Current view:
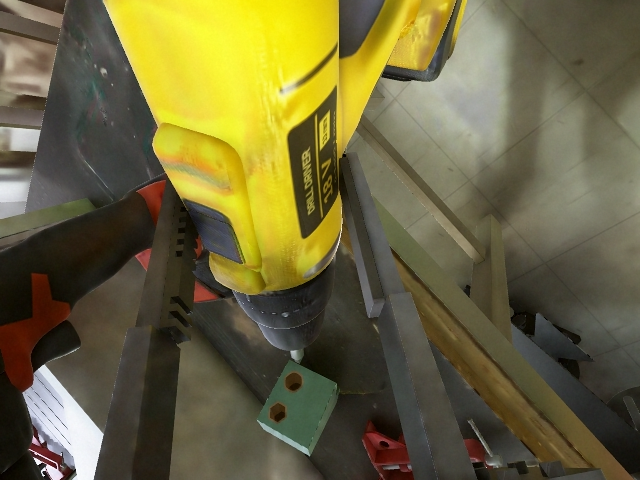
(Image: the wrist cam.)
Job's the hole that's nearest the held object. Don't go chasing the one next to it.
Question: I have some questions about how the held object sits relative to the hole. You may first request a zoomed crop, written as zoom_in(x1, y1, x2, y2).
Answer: zoom_in(250, 330, 350, 430)
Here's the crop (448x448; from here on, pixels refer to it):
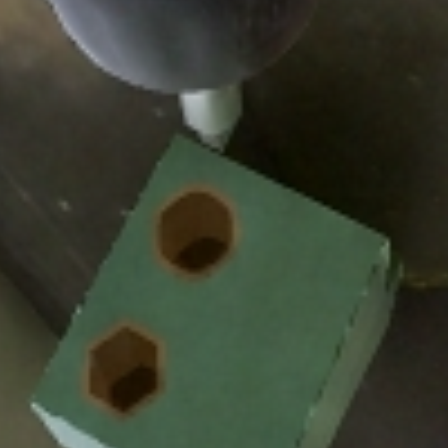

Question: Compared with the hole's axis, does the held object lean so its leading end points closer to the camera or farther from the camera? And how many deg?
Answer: 0°

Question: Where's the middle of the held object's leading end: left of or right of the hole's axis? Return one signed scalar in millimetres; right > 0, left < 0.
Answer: 7.4

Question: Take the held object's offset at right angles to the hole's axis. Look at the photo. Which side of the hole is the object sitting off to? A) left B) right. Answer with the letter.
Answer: B

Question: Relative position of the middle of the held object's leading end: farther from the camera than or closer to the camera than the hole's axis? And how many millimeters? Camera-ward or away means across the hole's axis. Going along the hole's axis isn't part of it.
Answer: 4.6 mm farther

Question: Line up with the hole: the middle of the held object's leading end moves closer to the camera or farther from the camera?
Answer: closer

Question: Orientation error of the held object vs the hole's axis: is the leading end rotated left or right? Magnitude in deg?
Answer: 0°
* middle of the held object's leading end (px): (220, 146)
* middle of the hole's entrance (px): (195, 231)
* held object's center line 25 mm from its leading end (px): (209, 92)
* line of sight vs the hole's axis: 17°
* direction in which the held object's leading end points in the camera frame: [0.02, 0.63, 0.78]
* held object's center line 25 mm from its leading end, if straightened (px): (210, 92)
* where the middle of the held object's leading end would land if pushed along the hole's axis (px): (228, 195)
